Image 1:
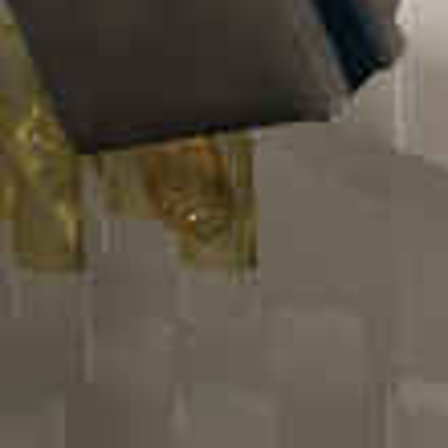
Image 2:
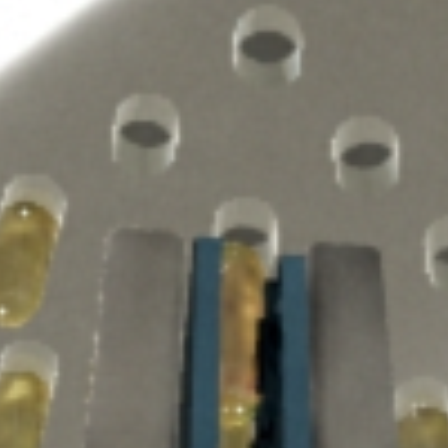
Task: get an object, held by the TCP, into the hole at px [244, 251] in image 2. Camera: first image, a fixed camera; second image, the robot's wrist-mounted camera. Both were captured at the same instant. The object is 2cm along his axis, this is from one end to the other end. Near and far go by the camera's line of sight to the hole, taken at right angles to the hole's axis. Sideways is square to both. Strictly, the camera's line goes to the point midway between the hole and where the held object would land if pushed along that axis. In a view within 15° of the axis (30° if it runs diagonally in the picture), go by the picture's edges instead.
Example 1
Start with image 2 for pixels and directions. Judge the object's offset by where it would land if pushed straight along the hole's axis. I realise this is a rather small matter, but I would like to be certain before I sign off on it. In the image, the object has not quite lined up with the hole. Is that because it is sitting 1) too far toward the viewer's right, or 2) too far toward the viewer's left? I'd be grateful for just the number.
2

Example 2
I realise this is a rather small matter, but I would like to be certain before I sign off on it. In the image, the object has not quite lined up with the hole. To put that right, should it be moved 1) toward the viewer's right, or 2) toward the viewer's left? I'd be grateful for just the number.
1

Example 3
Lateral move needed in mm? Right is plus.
1.0 mm

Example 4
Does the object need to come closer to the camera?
No.

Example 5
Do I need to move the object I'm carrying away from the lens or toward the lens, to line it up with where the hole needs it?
I need to move it away from the lens.

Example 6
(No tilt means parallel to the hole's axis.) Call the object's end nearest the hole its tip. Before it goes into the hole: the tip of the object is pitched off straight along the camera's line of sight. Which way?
Toward the lens

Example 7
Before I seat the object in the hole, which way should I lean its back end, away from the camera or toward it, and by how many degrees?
Toward the camera, by 14 degrees.
